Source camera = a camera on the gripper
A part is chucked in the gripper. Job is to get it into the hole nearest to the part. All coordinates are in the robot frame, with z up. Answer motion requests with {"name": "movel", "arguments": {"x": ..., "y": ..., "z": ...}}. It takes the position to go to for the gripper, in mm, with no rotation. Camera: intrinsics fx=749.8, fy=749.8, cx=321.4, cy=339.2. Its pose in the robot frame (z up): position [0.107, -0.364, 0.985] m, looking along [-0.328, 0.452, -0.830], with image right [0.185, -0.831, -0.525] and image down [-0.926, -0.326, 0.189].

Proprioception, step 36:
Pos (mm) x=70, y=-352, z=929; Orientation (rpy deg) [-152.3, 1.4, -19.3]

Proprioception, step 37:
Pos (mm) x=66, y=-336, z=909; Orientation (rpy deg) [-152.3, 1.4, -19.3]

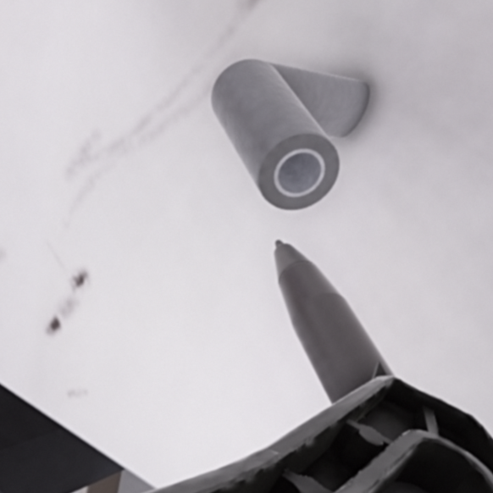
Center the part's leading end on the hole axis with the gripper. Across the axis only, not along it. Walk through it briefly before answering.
Now at x=66, y=-336, z=909
Move by x=7, y=-5, z=-4
x: 66 + 7 = 73
y: -336 - 5 = -341
z: 909 - 4 = 905
So: {"name": "movel", "arguments": {"x": 73, "y": -341, "z": 905}}
